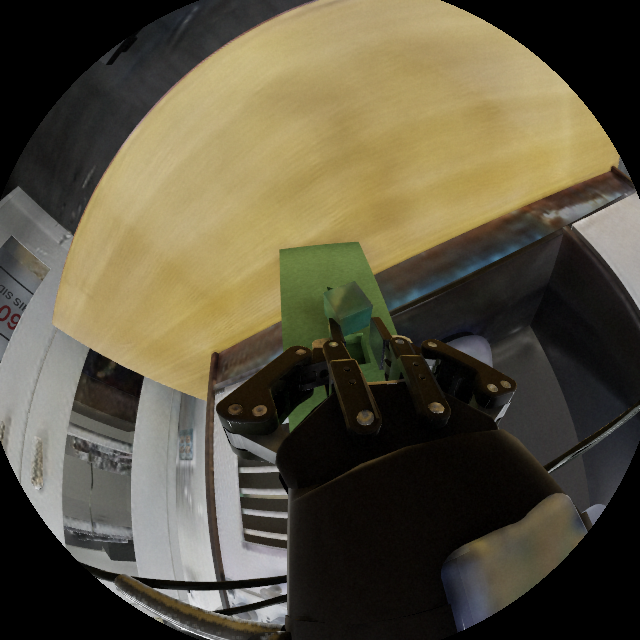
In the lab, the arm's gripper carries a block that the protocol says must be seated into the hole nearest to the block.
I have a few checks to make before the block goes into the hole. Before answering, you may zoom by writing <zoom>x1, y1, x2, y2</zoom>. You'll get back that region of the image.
<zoom>280, 280, 400, 400</zoom>
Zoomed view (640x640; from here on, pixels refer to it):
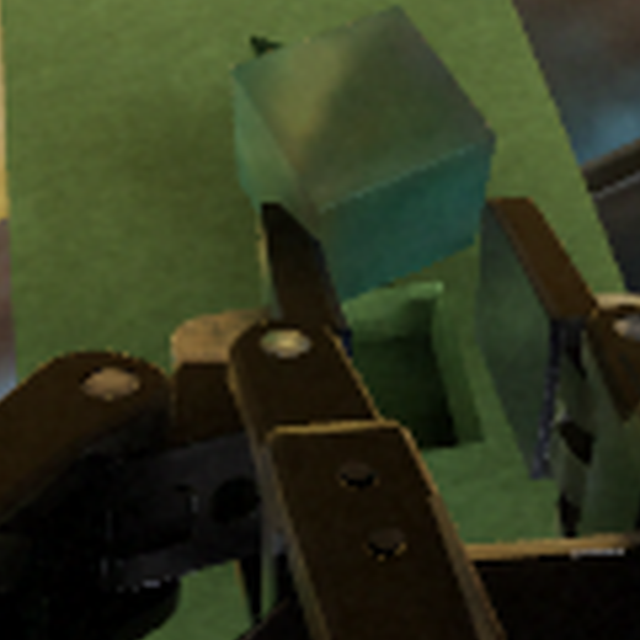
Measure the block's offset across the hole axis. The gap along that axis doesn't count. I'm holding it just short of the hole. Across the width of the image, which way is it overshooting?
To the left.
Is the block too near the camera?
No
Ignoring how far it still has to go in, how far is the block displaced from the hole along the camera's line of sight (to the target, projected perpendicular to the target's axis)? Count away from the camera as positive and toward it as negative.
+16 mm
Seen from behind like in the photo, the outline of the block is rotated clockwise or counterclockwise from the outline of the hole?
counterclockwise
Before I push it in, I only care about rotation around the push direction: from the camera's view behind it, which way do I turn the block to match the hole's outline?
Clockwise
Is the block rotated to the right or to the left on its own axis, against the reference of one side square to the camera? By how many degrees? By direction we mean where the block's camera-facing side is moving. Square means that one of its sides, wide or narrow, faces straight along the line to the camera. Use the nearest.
31° right
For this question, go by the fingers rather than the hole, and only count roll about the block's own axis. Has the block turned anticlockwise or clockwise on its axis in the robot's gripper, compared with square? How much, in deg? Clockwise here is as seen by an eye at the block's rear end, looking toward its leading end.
22° anticlockwise
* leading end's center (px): (355, 212)
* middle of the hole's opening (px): (371, 372)
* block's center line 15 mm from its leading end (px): (358, 148)
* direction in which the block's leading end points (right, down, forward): [0.06, 0.56, 0.83]
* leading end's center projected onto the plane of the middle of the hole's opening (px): (348, 276)
